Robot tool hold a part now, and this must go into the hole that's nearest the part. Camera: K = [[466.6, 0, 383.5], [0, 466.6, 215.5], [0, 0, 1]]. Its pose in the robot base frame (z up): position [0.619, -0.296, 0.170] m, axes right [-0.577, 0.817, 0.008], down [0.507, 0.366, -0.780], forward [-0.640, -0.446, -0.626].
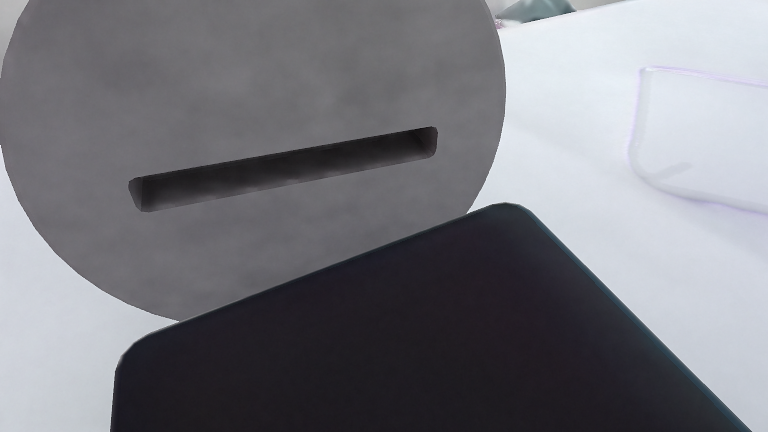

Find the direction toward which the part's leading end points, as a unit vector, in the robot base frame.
[-0.56, -0.83, 0.00]
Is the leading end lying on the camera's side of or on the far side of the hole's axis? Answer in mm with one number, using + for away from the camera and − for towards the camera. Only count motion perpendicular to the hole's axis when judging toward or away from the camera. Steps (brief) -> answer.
Leading end at [335, 275], hole at [298, 166]
Gap along the axis ≈ 38.6 mm
Pushed straight in, it lands at [290, 163]
Its miss has a component of 5.4 px towards the camera
Scale that way ≈ 3.6 px/mm
Offset = 5.4 / 3.6 = 1.5 mm
Final answer: -1.5
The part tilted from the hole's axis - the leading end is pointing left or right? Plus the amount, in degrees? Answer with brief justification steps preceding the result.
Leading end at [335, 275]
20 mm back along its center line: [373, 370]
If it were straight, that would be at [373, 370]
The difference has a component of 0.5 px right
At about 7.03 px/mm, that's 0.5 / 7.03 = 0.1 mm
Its back end leans asin(0.1 / 20) = 0° that way
Final answer: 0°
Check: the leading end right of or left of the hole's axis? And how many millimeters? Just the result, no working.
1.4 mm left
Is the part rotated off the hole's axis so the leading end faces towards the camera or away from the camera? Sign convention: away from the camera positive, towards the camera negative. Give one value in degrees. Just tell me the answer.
0
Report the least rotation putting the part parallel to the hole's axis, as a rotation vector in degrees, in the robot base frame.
[0, 0, 0]
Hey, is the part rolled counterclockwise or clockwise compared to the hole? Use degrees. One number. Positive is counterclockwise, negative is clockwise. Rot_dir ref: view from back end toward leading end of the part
9
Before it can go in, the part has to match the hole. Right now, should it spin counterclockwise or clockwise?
clockwise
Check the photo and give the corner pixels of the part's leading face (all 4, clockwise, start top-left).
[125, 337], [506, 194], [505, 226], [149, 364]
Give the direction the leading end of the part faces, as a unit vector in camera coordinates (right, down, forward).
[-0.35, -0.59, 0.73]
